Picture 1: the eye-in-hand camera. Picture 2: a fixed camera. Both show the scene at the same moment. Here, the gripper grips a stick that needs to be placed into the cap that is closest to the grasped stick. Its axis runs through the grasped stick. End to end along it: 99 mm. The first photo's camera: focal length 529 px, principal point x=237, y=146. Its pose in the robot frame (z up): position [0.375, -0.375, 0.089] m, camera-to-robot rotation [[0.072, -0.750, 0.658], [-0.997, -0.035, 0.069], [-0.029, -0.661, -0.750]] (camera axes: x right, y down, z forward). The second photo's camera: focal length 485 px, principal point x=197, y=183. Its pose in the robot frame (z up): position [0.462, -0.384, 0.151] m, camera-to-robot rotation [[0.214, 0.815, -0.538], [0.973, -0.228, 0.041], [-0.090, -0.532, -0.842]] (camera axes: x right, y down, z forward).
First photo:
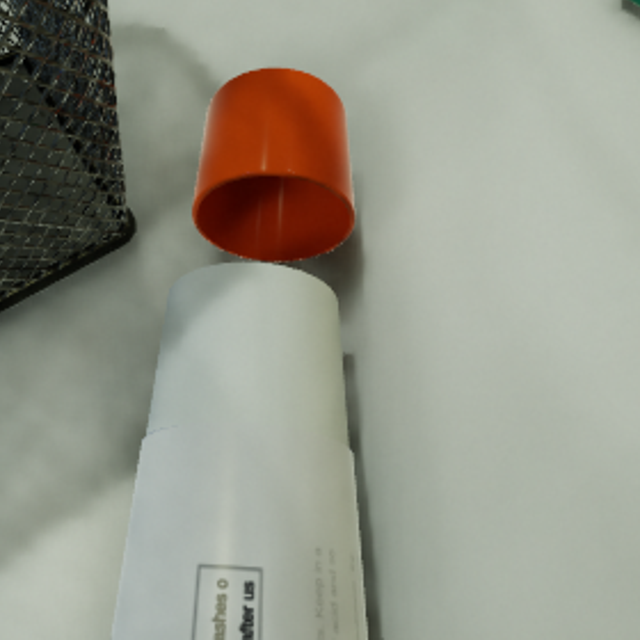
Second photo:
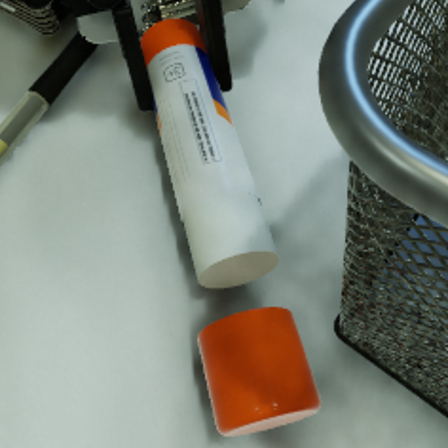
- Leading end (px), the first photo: x=252, y=305
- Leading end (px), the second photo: x=238, y=270

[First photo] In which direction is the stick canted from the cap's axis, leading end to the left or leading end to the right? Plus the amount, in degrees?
1° left
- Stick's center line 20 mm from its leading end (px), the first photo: x=246, y=460
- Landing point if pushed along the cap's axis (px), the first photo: x=257, y=216

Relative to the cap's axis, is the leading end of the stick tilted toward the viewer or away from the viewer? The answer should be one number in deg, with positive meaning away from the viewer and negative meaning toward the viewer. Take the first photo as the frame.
+1

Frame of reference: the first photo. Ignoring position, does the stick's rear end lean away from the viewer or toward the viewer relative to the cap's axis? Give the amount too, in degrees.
1° toward
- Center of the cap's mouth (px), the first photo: x=272, y=222
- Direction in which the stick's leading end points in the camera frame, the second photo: [0.23, 0.82, -0.52]
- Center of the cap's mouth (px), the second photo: x=244, y=326
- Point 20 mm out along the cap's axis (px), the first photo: x=268, y=340
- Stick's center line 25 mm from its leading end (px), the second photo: x=217, y=199
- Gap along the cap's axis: 16 mm
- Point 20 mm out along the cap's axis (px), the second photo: x=227, y=261
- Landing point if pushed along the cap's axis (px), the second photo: x=253, y=322

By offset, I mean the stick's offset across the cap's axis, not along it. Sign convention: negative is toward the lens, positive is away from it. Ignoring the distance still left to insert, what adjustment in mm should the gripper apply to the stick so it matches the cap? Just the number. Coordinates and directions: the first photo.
2

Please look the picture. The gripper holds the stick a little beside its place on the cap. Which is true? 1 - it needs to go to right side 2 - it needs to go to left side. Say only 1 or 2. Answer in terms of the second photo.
2

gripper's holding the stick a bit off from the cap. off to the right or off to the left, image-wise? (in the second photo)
to the right
